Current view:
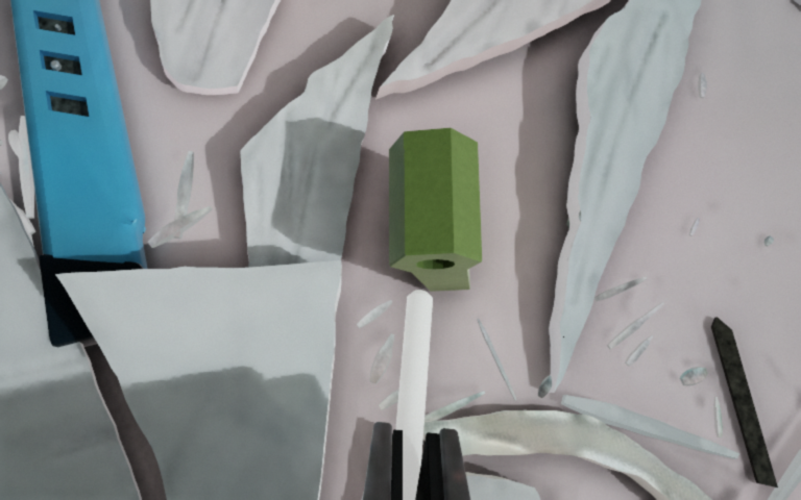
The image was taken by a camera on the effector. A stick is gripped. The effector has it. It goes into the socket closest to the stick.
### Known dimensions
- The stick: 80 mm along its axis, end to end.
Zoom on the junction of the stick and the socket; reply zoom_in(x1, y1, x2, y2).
zoom_in(330, 250, 500, 420)
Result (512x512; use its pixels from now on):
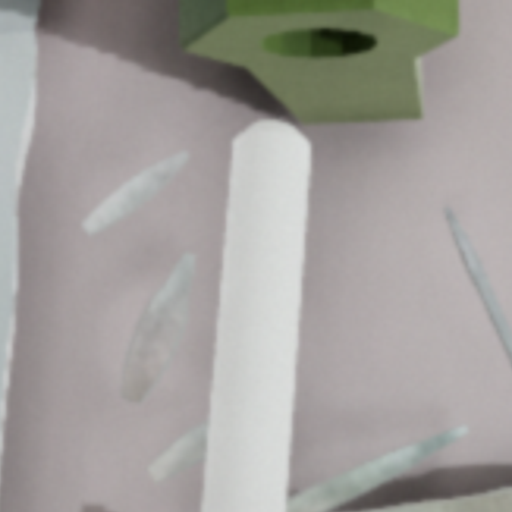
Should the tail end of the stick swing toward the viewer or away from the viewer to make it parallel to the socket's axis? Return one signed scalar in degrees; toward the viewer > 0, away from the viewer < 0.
-8
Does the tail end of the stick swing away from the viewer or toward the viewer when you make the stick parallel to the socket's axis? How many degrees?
Away, 8 degrees
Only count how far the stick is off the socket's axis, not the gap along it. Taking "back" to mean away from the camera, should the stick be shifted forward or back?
forward
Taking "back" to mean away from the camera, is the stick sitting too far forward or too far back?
too far back
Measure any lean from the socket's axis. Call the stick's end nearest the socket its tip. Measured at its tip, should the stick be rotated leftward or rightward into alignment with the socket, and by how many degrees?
Leftward, 5°
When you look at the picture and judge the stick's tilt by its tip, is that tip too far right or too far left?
The tip is too far right.
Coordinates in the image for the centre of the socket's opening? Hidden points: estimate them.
[318, 43]
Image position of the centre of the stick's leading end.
[273, 128]
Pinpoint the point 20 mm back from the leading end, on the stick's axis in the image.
[256, 344]
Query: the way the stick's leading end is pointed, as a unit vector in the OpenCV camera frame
[0.08, -0.91, 0.40]
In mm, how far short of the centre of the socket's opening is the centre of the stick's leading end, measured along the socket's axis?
7.1 mm
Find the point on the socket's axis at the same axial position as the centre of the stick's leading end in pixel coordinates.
[319, 121]
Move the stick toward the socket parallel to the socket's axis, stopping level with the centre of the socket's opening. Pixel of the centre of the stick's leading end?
[272, 51]
